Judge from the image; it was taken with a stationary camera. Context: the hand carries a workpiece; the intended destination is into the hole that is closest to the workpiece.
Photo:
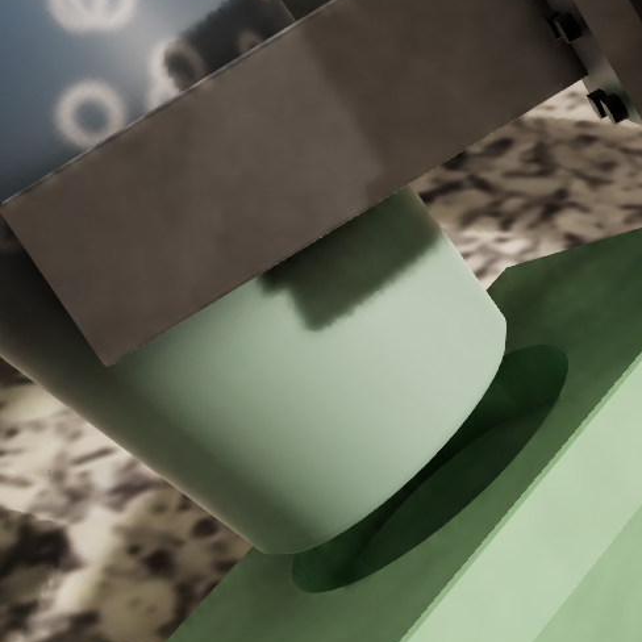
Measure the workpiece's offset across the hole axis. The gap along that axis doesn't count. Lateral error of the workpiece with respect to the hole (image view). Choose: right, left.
Left
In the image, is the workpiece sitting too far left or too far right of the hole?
Left
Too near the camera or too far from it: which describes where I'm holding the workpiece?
Too far from it.
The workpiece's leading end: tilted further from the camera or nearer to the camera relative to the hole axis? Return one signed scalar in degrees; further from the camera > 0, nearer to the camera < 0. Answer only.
0
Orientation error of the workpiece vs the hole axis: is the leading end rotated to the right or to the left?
Right
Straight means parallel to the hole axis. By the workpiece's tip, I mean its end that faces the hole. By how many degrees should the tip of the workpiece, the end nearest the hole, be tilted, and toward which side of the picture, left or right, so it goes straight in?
3° to the left
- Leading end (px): (387, 437)
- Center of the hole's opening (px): (428, 464)
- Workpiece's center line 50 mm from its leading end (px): (169, 212)
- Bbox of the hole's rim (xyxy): [291, 344, 567, 592]
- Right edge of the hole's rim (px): (560, 347)
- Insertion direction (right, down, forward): [0.62, 0.74, 0.27]
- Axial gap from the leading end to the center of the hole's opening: 7.1 mm
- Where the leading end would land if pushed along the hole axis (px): (415, 468)
